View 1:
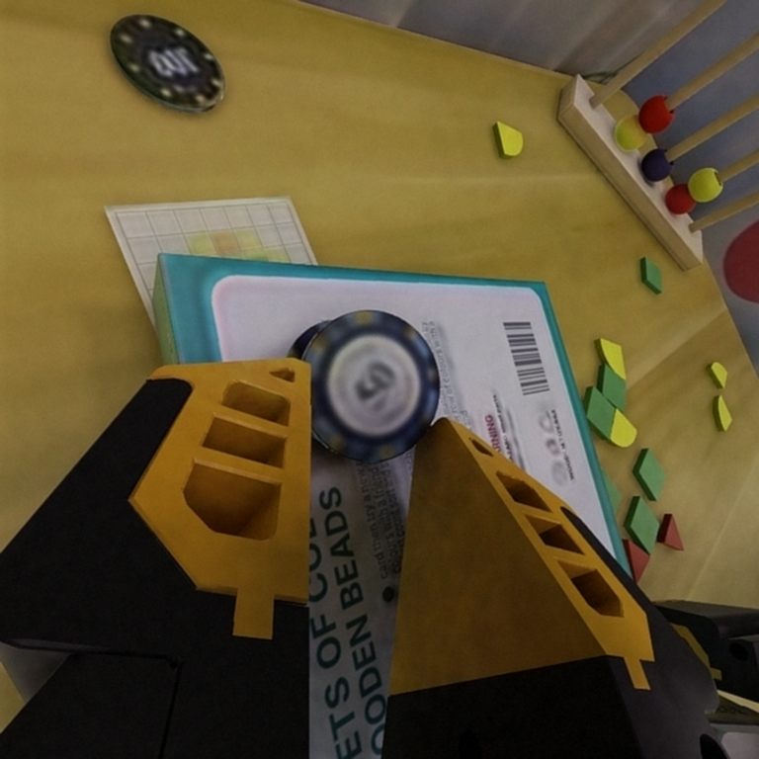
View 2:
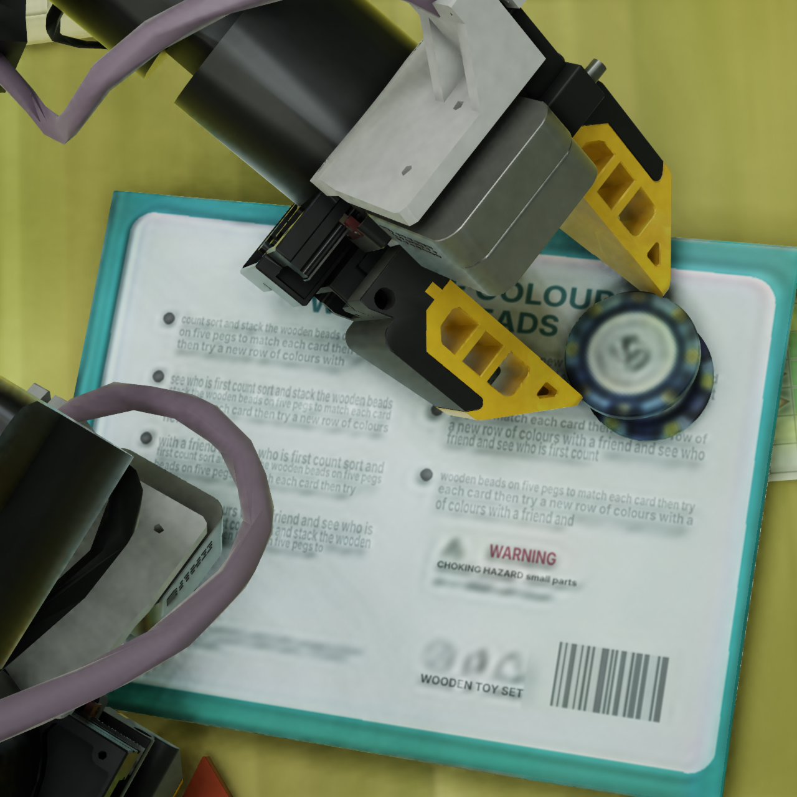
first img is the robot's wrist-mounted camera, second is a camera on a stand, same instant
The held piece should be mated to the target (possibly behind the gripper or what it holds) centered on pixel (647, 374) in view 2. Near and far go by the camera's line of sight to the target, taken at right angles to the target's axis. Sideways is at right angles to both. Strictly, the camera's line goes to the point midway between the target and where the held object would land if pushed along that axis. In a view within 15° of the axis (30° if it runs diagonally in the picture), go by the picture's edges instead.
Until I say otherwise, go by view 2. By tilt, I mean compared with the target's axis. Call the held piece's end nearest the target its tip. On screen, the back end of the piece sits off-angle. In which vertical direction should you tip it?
Down

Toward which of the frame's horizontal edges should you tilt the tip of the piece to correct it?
Toward the top edge

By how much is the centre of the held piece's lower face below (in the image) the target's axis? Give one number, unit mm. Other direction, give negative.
-3.0
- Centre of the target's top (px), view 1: (349, 381)
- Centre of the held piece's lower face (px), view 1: (370, 385)
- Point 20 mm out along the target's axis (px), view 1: (384, 363)
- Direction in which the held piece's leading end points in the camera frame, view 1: [-0.39, 0.05, 0.92]
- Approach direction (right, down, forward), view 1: [-0.52, 0.23, 0.82]
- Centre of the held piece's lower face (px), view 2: (632, 356)
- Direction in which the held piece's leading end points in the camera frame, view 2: [0.28, 0.35, 0.89]
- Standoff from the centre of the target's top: 14.6 mm
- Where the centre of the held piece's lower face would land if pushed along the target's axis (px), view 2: (633, 365)
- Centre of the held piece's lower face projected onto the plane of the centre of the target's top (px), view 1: (346, 396)
